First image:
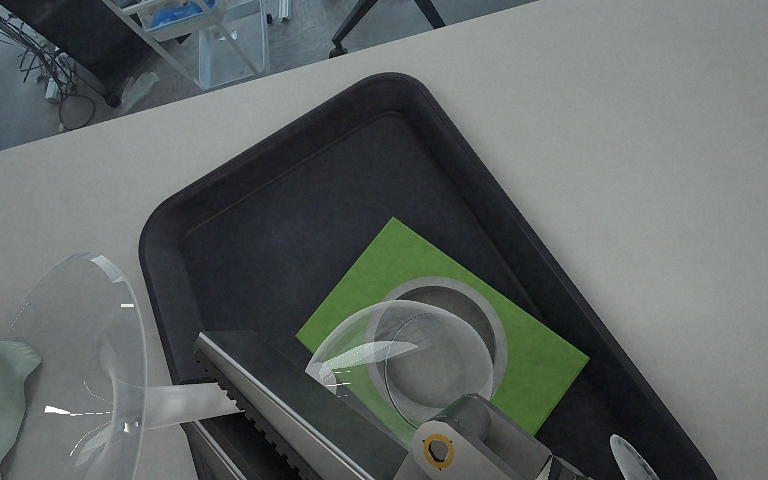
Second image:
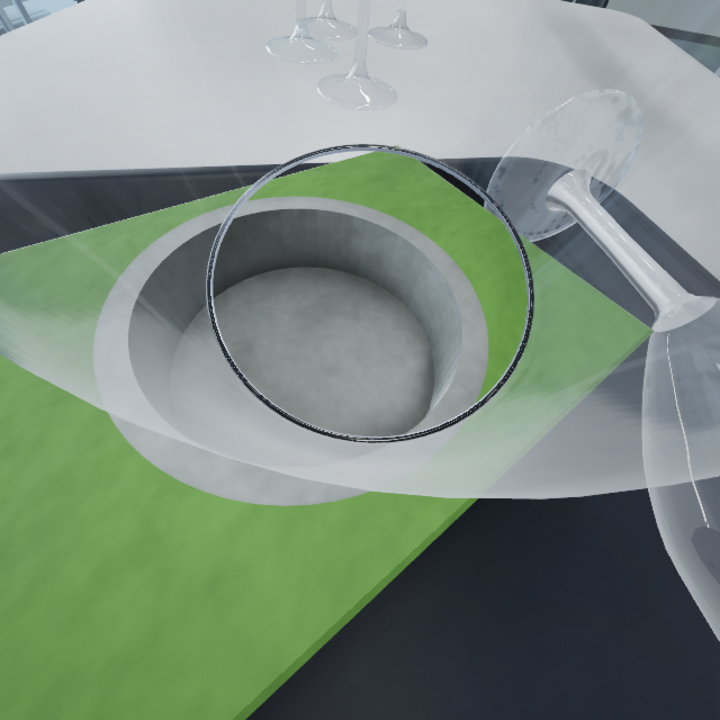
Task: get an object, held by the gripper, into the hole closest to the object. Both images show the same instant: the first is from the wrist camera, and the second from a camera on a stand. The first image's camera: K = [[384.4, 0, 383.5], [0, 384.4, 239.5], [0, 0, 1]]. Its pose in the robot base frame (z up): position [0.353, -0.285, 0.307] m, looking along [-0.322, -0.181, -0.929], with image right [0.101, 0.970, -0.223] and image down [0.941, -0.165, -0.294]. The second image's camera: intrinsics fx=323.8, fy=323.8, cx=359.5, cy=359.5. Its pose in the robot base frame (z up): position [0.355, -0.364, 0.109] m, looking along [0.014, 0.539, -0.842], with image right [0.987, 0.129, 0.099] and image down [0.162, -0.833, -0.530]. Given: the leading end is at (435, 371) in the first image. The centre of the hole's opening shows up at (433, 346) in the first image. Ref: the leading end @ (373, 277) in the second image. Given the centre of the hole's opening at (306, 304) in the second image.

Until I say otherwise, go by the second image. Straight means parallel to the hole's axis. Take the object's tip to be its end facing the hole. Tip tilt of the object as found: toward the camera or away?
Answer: As found, the tip is tilted 18° away from the camera.
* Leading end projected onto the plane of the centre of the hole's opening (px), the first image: (437, 370)
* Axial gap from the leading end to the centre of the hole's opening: 11.9 mm
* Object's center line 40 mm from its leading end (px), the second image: (408, 83)
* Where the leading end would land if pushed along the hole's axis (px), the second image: (367, 312)
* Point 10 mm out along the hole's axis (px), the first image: (431, 345)
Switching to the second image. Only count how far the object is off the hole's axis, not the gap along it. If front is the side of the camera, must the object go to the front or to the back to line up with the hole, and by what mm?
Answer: To the back, 1.3 mm.
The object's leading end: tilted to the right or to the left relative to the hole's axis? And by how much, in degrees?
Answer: Right, 2°
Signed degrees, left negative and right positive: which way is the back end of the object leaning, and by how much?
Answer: -2°
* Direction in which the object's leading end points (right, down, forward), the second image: [-0.05, 0.25, 0.97]
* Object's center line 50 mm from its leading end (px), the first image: (395, 376)
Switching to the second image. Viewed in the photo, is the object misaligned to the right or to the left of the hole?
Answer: Right
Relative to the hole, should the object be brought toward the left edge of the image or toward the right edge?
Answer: It should be brought toward the left edge.
